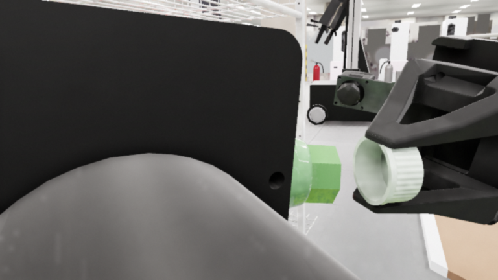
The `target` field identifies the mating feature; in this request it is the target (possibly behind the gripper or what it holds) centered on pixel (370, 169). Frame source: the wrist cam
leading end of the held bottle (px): (329, 173)
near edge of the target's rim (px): (388, 168)
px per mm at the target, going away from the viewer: 1.2
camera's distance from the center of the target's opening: 15.6 cm
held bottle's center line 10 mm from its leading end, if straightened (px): (308, 175)
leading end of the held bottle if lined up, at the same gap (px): (330, 173)
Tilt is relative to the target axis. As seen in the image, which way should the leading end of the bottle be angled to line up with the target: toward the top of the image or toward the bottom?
top
